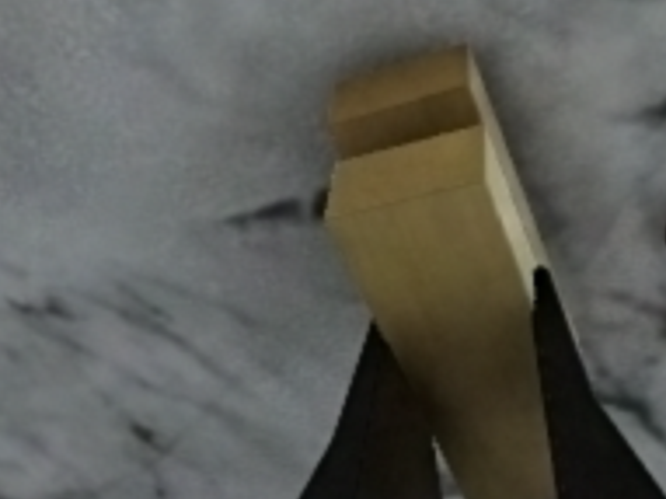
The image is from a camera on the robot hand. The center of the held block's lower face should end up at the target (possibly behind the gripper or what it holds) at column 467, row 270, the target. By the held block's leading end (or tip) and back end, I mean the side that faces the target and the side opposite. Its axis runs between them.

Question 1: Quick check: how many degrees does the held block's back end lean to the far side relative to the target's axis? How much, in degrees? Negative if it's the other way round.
0
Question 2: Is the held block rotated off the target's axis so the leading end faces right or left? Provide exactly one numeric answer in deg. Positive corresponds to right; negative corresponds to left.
1
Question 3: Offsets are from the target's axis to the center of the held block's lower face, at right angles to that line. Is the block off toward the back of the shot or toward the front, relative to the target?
Toward the back
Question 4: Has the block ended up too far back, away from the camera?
Yes
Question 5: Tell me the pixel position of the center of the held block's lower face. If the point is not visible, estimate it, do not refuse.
(478, 310)
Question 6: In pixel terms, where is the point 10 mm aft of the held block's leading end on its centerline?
(479, 352)
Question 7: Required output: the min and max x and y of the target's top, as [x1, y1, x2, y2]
[322, 81, 589, 419]
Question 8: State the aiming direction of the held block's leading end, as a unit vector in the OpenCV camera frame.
[0.07, -0.54, 0.84]
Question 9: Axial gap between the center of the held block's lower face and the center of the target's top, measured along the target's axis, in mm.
8.2 mm
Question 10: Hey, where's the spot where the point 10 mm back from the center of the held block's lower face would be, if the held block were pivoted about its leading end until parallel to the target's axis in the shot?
(480, 351)
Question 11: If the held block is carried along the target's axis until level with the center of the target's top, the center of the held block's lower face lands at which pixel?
(477, 278)
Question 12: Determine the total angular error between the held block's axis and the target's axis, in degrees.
1 degree
